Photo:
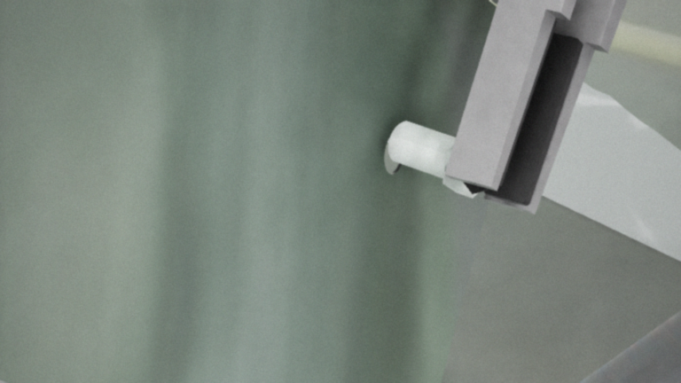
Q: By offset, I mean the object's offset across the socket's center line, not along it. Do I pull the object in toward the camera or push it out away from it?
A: Push it out away from the camera, 5.9 mm.
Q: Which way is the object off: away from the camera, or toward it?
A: toward
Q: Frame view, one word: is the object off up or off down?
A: up
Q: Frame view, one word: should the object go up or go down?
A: down
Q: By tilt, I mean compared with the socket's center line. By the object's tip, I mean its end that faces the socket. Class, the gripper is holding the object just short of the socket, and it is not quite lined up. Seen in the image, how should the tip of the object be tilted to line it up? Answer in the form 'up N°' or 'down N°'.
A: down 9°
